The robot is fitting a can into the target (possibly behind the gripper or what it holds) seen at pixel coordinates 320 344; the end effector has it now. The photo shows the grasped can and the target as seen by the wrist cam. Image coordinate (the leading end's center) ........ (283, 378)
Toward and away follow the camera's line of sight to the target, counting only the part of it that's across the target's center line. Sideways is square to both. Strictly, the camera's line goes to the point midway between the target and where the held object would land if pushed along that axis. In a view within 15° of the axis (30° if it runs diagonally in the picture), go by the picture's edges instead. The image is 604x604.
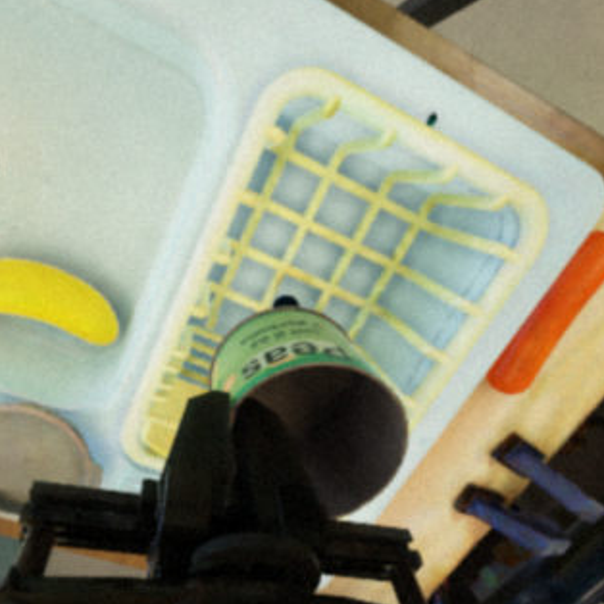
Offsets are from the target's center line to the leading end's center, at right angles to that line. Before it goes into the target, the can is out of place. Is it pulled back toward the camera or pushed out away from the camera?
Pushed out
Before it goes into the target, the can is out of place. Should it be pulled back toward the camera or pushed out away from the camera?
Pulled back
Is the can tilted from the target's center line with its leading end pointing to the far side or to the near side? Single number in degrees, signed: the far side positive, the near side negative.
1
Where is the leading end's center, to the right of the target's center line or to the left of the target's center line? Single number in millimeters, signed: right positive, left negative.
-21
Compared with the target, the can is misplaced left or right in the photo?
Left
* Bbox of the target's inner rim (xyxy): [128, 74, 546, 518]
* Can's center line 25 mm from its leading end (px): (295, 406)
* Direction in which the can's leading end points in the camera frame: [-0.06, -0.40, 0.91]
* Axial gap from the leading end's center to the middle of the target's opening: 3 mm
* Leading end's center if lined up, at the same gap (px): (322, 346)
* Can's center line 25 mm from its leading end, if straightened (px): (295, 406)
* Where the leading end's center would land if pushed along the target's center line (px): (282, 375)
